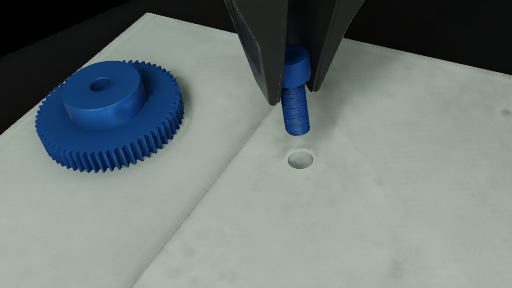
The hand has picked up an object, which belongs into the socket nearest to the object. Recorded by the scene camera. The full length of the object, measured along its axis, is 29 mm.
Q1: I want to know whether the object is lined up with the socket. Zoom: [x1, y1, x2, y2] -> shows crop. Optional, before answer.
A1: [230, 30, 400, 200]
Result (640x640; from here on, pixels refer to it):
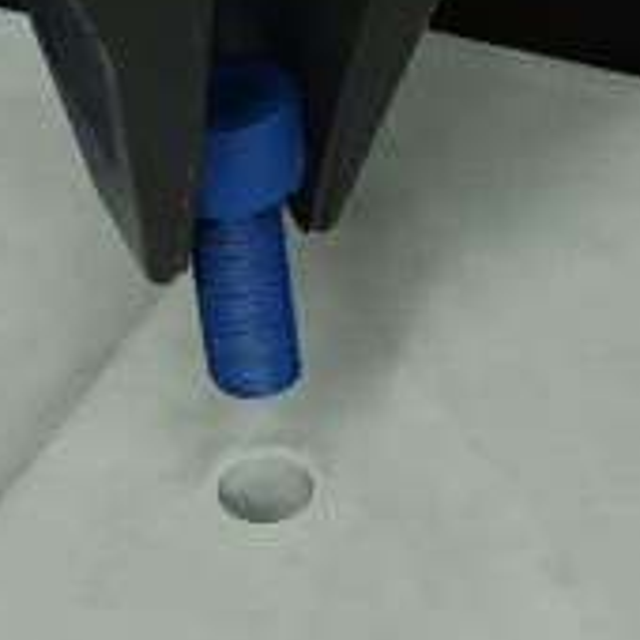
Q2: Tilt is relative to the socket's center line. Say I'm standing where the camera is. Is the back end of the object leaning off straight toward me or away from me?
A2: Away
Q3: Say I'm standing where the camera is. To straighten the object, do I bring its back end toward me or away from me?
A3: Toward
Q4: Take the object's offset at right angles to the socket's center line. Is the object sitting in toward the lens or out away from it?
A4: in
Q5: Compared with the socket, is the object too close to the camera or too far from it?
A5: Too close
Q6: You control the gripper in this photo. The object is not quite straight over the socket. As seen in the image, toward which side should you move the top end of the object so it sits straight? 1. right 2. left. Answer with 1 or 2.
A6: 1
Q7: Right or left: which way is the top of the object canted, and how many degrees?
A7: Left, 2.9 degrees
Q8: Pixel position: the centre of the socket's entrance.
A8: (265, 487)
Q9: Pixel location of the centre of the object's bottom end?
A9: (254, 370)
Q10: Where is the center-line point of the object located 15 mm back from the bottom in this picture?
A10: (235, 230)
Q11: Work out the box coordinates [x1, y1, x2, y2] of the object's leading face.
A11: [209, 342, 300, 400]
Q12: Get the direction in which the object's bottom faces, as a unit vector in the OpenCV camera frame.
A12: [0.15, 0.76, 0.63]
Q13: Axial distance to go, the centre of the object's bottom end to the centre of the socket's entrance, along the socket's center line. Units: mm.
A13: 18.6 mm
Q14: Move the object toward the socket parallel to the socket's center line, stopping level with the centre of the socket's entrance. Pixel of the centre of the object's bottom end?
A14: (265, 516)
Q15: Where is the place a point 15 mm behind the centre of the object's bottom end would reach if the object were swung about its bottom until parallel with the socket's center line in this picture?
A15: (245, 238)
